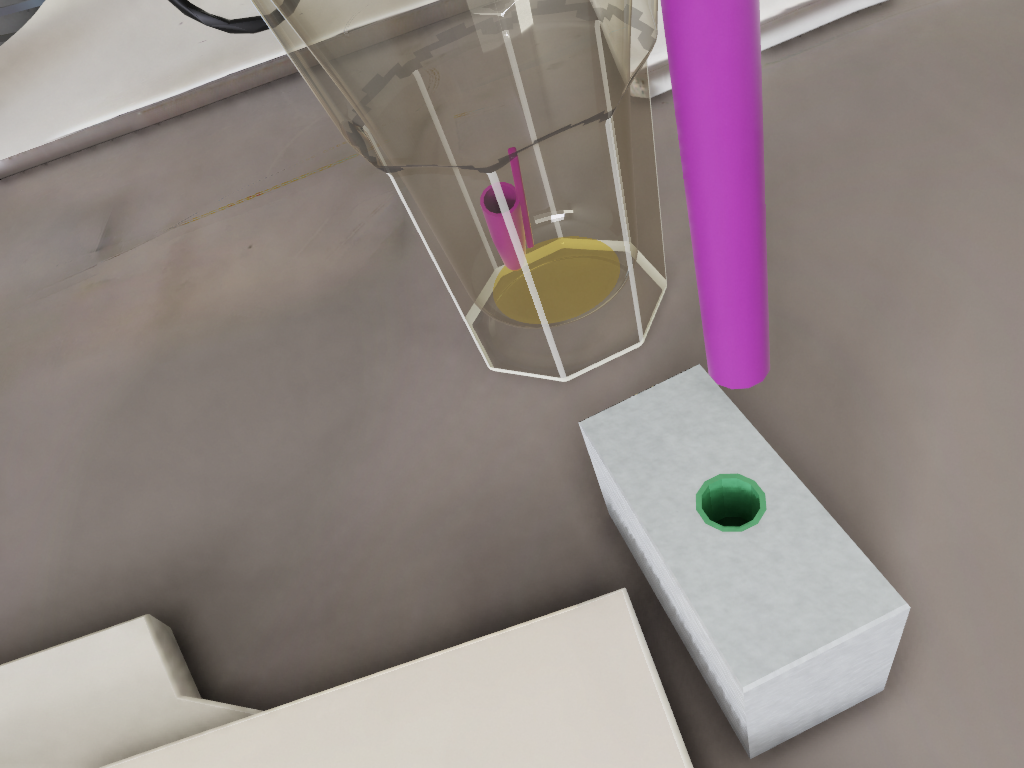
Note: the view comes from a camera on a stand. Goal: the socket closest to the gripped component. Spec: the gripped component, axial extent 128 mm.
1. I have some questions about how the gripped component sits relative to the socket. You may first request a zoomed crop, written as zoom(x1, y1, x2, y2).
zoom(480, 110, 920, 550)
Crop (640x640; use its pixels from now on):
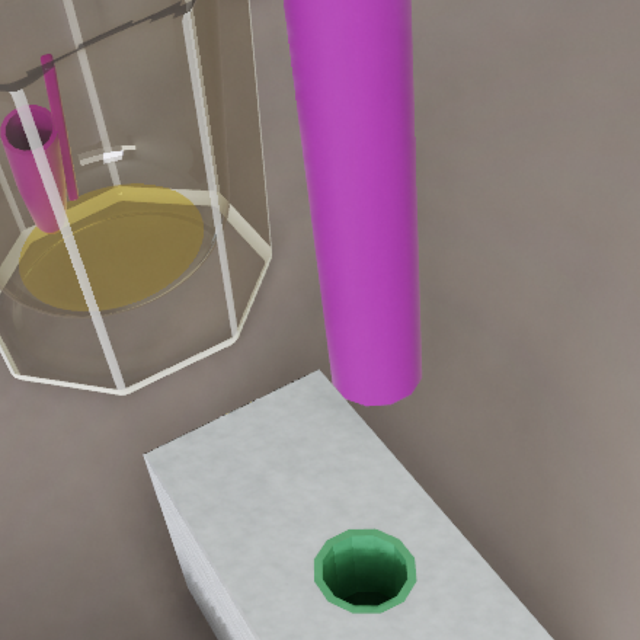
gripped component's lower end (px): (376,372)
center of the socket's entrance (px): (364,569)
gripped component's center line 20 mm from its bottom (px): (363,217)
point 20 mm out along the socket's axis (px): (354,468)
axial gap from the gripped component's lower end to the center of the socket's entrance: 3.04 cm
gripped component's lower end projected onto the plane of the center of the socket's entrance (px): (386,541)
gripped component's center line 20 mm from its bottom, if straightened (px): (366,213)
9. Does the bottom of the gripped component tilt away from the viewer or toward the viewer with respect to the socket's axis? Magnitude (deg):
1 degree away
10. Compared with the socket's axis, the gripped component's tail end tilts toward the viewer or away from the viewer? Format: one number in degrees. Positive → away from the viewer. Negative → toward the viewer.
-1
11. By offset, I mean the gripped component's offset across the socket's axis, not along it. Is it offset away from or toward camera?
Away
